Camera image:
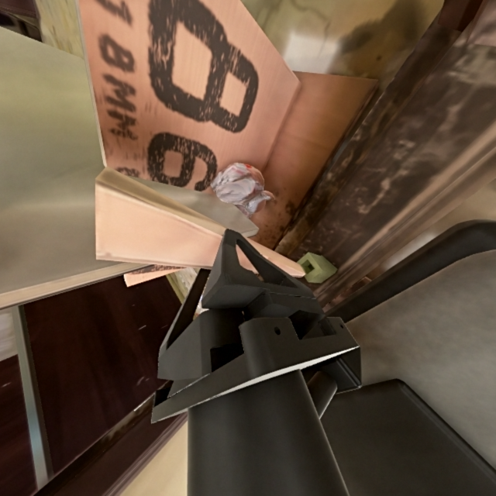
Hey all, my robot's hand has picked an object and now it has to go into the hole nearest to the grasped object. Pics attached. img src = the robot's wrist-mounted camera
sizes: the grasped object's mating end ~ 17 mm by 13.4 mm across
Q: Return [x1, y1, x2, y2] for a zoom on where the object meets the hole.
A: [230, 230, 330, 330]
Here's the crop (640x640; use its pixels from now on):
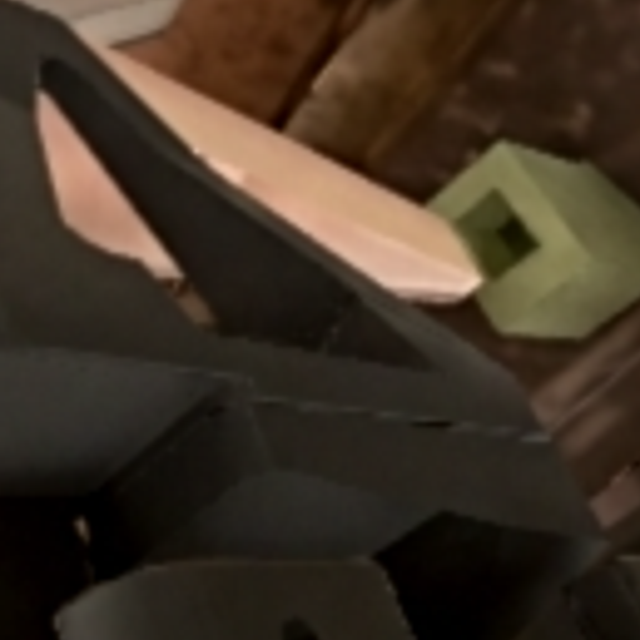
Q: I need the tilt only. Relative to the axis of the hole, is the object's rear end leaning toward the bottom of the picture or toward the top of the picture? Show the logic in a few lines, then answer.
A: Leading end at [449, 260]
50 mm back along its center line: [303, 222]
If it were straight, that would be at [311, 239]
The difference has a component of 15.5 px toward the top of the picture
At about 5.15 px/mm, that's 15.5 / 5.15 = 3.0 mm
Its rear end leans asin(3.0 / 50) = 3° that way, so its leading end points toward the bottom of the picture
Final answer: Up
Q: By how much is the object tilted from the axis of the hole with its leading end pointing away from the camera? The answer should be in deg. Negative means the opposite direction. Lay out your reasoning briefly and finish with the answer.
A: If it were straight, the object would be seen about 31° from end-on
It's seen about 34° from end-on
Its rear end leans 34 - 31 = 3° further from the camera, so its leading end points nearer to the camera
Final answer: -3
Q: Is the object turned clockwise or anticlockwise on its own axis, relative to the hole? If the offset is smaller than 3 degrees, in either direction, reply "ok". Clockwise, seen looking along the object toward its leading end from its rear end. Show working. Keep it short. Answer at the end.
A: Across its leading end, its midline runs from [435, 271] to [464, 249]
Matched to the hole, that would run from [435, 271] to [464, 248]
So it's rolled about 0°
Final answer: ok
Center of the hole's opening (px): [495, 233]
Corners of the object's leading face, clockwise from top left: [418, 242], [445, 219], [483, 280], [454, 302]
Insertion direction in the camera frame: [0.75, 0.18, 0.63]
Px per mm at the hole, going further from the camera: 4.0
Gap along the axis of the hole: 17.2 mm
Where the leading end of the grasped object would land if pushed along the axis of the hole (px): [488, 266]
